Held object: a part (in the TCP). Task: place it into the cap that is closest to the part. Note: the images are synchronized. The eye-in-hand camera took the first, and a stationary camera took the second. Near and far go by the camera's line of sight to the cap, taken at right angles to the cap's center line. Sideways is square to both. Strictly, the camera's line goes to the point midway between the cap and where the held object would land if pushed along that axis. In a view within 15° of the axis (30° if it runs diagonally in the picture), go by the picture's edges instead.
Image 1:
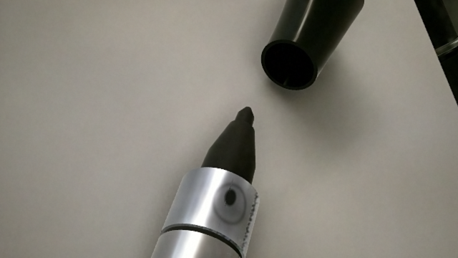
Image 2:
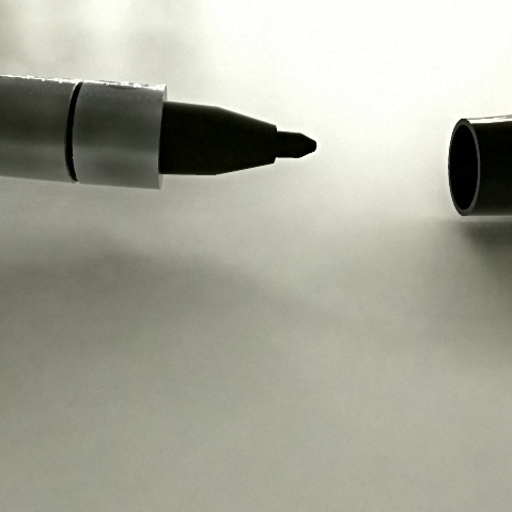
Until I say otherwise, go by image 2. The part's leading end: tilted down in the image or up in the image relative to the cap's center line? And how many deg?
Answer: down, 1.7 deg

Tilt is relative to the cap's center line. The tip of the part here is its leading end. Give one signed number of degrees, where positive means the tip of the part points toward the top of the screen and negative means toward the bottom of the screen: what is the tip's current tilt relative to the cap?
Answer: -1.7

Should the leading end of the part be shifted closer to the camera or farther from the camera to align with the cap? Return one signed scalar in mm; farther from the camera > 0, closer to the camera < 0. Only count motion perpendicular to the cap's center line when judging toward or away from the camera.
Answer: -2.4

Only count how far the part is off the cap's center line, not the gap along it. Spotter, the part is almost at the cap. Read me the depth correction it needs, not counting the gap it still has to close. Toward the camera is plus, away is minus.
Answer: +2.4 mm

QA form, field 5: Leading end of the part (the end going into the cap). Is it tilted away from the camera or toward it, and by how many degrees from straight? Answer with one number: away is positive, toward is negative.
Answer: 11.0°

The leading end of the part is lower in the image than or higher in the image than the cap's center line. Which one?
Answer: higher

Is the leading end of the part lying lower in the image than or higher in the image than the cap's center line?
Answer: higher
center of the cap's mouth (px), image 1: (288, 65)
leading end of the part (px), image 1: (248, 108)
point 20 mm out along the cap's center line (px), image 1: (258, 114)
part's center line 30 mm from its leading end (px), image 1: (211, 220)
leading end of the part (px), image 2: (317, 146)
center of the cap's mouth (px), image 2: (462, 167)
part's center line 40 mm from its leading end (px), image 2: (59, 129)
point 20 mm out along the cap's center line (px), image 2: (336, 167)
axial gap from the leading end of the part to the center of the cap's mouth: 22.9 mm
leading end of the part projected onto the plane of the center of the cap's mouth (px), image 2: (458, 146)
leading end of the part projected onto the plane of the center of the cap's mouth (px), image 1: (285, 52)

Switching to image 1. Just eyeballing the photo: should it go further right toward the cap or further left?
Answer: It should go further right.

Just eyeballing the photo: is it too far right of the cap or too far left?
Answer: It's too far left.
